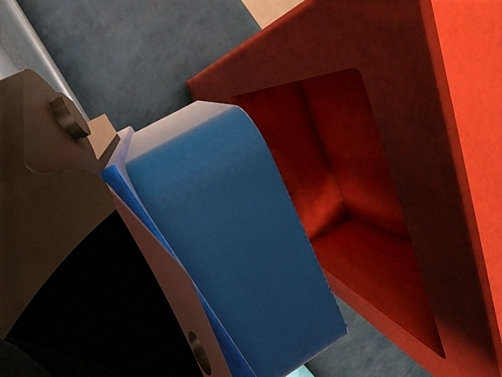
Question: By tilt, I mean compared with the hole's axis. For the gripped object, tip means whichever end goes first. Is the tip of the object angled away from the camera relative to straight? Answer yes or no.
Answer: no

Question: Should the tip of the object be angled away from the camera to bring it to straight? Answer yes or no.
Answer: yes

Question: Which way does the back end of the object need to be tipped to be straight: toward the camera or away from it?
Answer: The back end needs to be tipped toward the camera.

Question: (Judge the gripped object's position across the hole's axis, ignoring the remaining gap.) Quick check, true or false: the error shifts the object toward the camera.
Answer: False

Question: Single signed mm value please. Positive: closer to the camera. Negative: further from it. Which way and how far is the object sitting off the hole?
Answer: -4.0

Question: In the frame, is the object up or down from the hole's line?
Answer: It's up from the line in the frame.

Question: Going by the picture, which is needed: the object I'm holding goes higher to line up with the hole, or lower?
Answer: lower

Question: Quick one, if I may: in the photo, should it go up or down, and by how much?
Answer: Down, 7.5 mm
